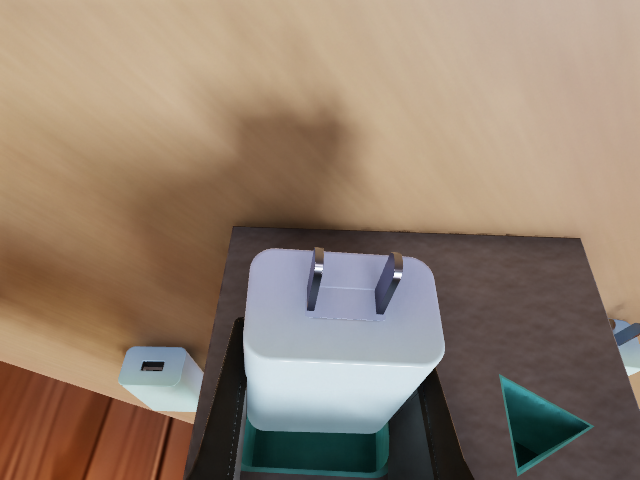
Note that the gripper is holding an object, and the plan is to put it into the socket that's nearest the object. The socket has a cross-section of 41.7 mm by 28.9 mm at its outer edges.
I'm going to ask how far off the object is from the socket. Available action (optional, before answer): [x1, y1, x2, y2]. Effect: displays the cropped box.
[120, 170, 430, 480]
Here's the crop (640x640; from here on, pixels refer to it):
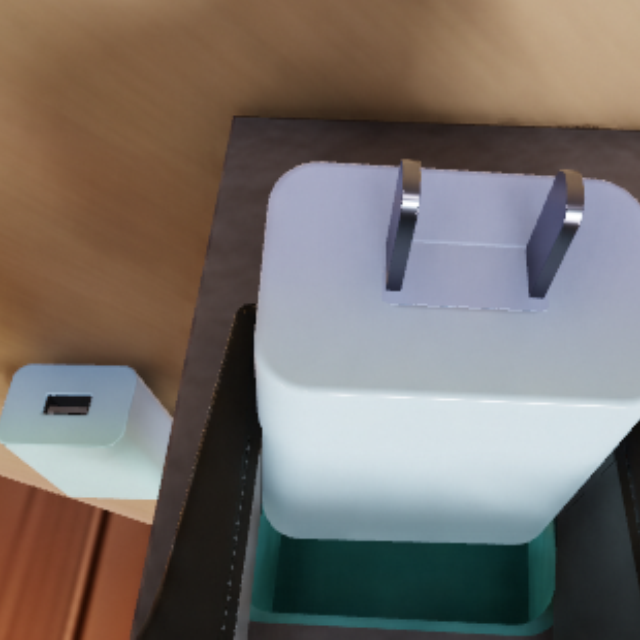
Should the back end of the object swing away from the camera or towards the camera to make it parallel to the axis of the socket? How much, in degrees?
away, 1 deg
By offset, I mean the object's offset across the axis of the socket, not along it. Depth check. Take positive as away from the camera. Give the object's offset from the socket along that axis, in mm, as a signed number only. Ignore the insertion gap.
+3.7
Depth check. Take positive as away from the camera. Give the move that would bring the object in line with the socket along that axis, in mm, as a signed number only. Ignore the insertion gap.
-3.7
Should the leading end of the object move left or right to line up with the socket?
left
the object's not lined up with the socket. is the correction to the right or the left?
to the left
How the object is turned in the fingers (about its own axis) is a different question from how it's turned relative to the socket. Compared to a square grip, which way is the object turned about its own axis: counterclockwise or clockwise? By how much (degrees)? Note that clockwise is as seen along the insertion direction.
clockwise, 1 deg
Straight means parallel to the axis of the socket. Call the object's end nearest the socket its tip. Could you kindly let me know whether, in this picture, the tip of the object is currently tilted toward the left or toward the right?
The tip is tilted toward the left.
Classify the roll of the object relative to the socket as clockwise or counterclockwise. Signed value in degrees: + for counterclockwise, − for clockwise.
3
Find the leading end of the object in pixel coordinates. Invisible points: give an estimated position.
(407, 448)
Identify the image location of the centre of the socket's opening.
(398, 501)
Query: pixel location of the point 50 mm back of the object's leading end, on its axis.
(469, 262)
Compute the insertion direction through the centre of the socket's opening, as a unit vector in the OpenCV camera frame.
[0.01, 0.59, 0.81]
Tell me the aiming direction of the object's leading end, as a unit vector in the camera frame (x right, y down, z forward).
[-0.11, 0.58, 0.81]
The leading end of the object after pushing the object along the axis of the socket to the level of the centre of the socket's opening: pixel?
(408, 472)
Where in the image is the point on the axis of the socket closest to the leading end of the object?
(396, 478)
